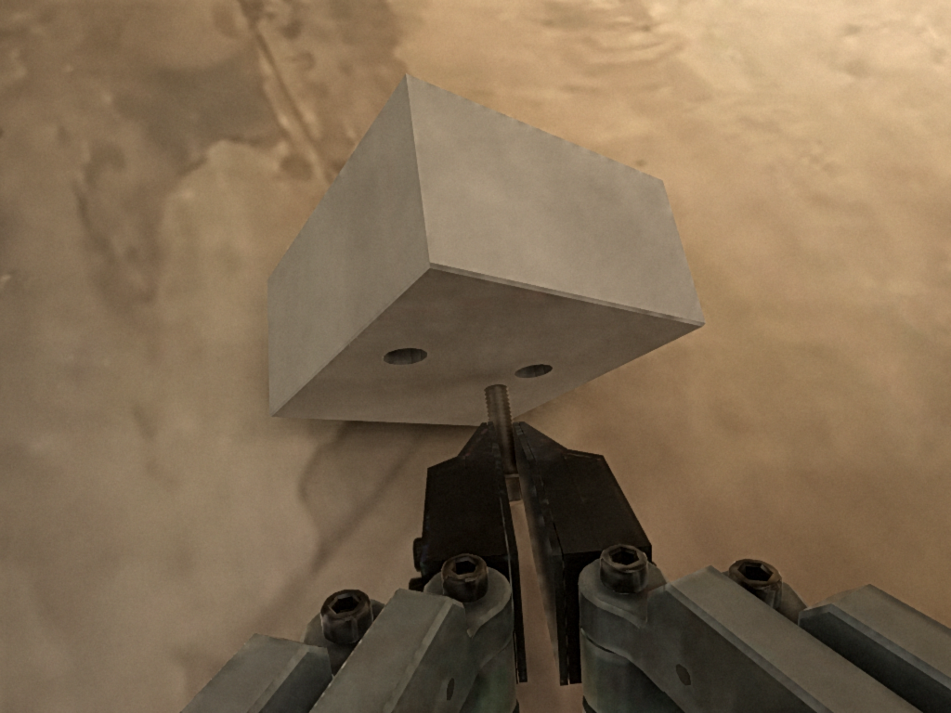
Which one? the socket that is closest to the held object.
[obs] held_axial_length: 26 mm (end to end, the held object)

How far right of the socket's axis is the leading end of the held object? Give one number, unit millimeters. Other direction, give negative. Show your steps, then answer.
Leading end at [495, 387], socket at [533, 371]
Gap along the axis ≈ 3.6 mm
Pushed straight in, it lands at [493, 372]
Its miss has a component of 39.8 px left
Scale that way ≈ 4.26 px/mm
Offset = 39.8 / 4.26 = 9.3 mm
Answer: -9.3
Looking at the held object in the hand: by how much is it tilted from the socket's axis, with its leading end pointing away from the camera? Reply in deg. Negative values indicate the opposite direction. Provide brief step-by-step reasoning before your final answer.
If it were straight, the held object would be seen about 72° from end-on
It's seen about 73° from end-on
Its back end leans 73 - 72 = 1° away from the camera, so its leading end points towards the camera
Answer: -1
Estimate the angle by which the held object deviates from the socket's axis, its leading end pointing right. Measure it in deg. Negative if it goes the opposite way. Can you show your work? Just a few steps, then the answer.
Leading end at [495, 387]
20 mm back along its center line: [508, 473]
If it were straight, that would be at [509, 473]
The difference has a component of 1.2 px left
At about 4.56 px/mm, that's 1.2 / 4.56 = 0.3 mm
Its back end leans asin(0.3 / 20) = 1° that way, so its leading end points right
Answer: 1
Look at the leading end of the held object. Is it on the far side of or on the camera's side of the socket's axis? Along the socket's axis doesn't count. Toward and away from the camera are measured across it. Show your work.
Leading end at [495, 387], socket at [533, 371]
Gap along the axis ≈ 3.6 mm
Pushed straight in, it lands at [493, 372]
Its miss has a component of 5.2 px towards the camera
Scale that way ≈ 1.38 px/mm
Offset = 5.2 / 1.38 = 3.8 mm
Answer: camera's side
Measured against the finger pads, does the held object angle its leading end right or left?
left
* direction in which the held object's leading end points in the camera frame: [-0.13, -0.93, 0.35]
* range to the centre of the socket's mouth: 14.5 cm
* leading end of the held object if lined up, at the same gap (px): [536, 385]
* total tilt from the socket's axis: 1 deg
